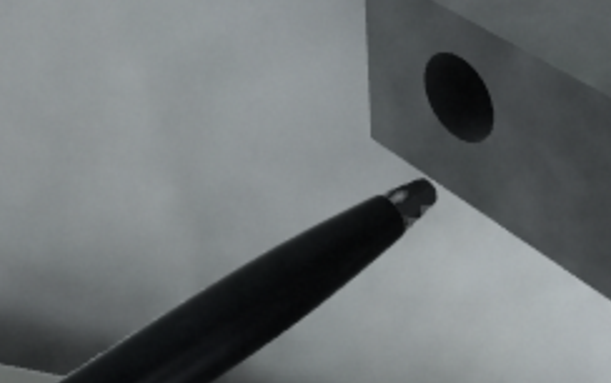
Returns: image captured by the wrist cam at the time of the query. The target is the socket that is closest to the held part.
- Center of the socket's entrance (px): x=458, y=98
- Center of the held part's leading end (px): x=429, y=189
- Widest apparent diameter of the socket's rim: 98 px
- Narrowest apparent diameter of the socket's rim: 58 px
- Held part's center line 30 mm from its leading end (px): x=230, y=320
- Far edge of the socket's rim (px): x=435, y=114
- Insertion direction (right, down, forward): [0.74, -0.52, 0.43]
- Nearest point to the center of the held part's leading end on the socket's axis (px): x=394, y=136
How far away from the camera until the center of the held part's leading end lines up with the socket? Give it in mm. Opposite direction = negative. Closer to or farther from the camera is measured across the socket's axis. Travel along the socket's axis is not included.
1
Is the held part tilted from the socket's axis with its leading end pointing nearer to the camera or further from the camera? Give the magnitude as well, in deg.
Nearer, 1 degree
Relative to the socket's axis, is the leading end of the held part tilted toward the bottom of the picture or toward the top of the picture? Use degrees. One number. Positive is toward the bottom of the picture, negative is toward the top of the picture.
0
